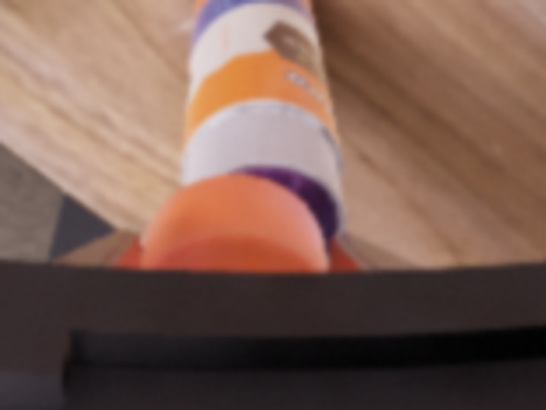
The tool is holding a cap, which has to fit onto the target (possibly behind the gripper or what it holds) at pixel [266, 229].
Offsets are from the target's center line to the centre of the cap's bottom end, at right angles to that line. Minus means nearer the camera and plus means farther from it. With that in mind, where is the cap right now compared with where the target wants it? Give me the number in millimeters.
+1.4 mm

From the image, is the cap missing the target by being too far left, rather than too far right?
Yes

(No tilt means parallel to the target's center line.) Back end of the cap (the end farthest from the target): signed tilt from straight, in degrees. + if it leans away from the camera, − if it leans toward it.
-9.9°

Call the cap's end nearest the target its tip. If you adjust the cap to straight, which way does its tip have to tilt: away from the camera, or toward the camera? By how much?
Toward the camera, 9.9 degrees

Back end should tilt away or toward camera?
away
